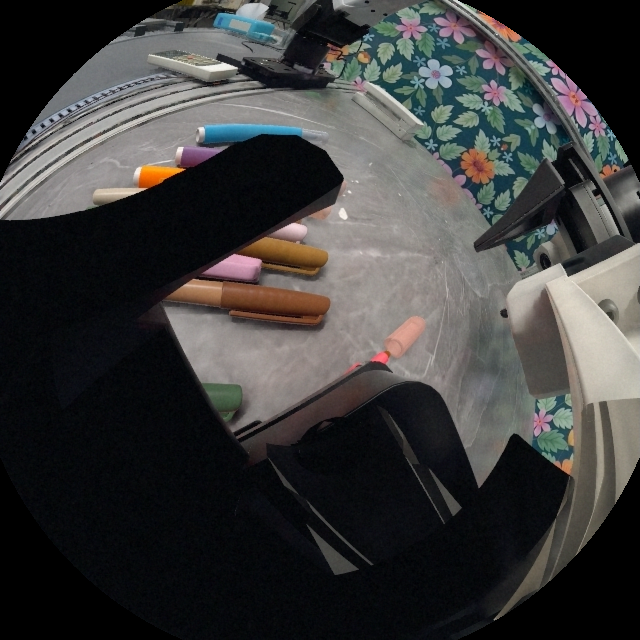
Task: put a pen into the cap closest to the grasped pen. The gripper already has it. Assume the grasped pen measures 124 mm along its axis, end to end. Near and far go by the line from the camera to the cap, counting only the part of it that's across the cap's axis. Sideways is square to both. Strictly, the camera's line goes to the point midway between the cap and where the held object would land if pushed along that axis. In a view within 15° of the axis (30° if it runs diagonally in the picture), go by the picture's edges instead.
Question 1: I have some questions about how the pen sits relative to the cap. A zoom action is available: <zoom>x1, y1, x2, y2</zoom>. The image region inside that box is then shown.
<zoom>360, 310, 460, 410</zoom>
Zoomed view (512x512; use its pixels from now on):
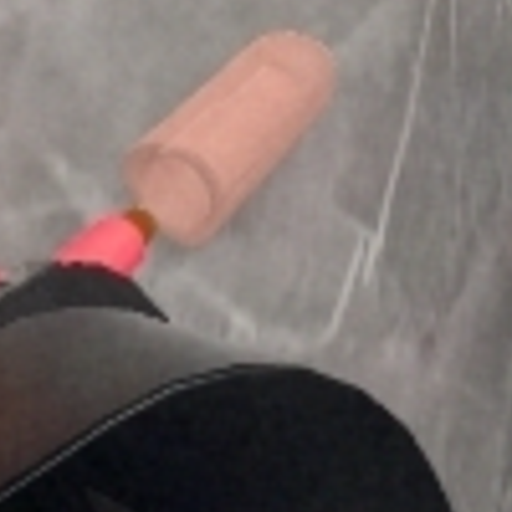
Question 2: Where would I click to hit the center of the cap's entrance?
(173, 192)
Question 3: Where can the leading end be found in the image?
(151, 215)
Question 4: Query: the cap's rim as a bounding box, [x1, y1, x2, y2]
[139, 155, 209, 228]
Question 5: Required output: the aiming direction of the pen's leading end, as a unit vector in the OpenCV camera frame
[0.68, -0.39, 0.62]
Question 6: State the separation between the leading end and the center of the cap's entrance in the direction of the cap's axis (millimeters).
7 mm
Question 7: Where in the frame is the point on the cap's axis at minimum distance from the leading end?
(144, 220)
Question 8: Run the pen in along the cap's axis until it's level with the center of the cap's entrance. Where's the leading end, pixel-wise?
(180, 187)
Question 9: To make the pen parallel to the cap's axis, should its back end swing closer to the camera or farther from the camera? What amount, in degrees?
Farther, 4°
